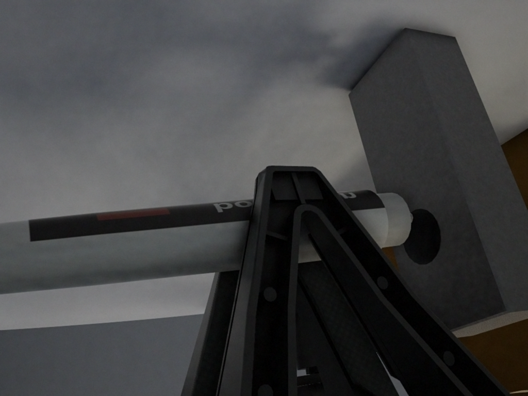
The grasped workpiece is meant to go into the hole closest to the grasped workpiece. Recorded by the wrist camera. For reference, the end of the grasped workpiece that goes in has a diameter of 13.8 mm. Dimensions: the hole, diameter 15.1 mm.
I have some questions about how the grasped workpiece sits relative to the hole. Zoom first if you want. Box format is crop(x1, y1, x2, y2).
crop(270, 140, 480, 350)
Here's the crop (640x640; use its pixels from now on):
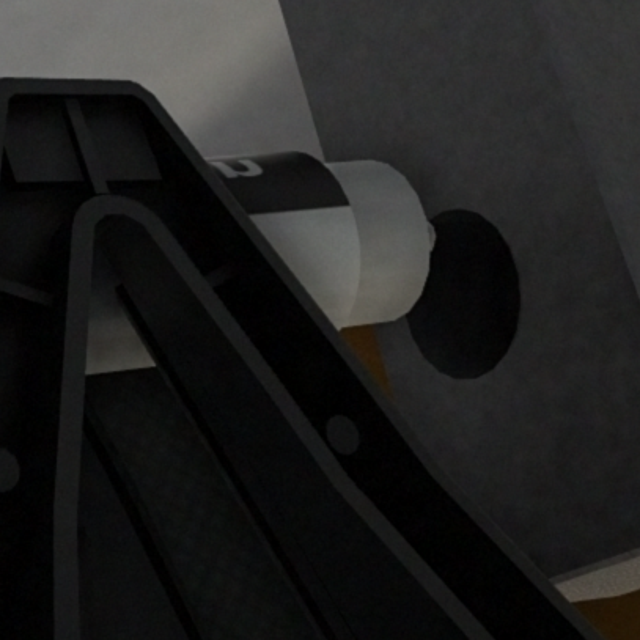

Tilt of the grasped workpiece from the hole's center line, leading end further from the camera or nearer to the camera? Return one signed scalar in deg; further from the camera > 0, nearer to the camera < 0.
1

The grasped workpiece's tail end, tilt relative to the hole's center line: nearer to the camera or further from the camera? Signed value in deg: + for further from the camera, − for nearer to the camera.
-1

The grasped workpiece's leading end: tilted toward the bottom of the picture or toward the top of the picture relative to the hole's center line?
up

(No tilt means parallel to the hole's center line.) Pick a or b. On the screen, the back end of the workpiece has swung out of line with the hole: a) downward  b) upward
a

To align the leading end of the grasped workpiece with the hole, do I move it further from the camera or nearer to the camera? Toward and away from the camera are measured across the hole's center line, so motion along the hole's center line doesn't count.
further

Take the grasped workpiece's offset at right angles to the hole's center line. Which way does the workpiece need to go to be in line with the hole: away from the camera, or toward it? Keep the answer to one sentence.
It needs to go away from the camera.
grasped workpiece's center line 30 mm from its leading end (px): [134, 265]
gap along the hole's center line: 4.3 mm
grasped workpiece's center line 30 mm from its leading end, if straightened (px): [128, 236]
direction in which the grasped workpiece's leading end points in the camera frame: [0.90, -0.06, 0.43]
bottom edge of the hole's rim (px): [461, 380]
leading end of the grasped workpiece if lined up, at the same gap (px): [420, 294]
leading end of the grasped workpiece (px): [429, 235]
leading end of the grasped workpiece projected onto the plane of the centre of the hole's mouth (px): [467, 235]
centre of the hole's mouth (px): [458, 293]
